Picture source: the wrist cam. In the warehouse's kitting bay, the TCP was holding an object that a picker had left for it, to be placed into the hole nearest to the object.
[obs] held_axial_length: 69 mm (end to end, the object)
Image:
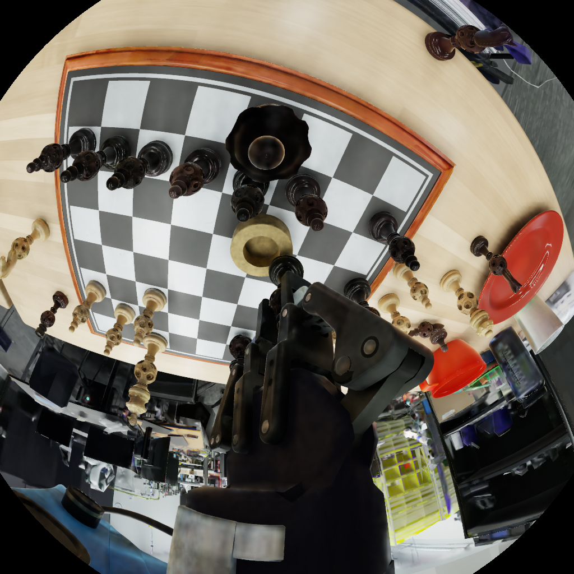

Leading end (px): [286, 269]
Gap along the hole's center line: 9.0 mm
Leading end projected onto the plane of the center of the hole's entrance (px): [285, 263]
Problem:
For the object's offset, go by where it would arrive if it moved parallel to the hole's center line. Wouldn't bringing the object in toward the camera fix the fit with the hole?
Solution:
Yes
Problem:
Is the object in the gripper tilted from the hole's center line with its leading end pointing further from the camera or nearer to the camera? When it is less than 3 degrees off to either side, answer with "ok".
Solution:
Further
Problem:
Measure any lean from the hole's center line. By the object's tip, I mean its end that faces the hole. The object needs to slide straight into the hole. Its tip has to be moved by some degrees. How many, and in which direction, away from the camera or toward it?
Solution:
6.8 degrees, toward the camera.
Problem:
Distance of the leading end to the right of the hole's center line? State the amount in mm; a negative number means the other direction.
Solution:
19.5
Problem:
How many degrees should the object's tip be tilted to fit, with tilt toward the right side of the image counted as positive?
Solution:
-5.1°
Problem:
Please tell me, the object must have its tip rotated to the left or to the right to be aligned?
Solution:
To the left.
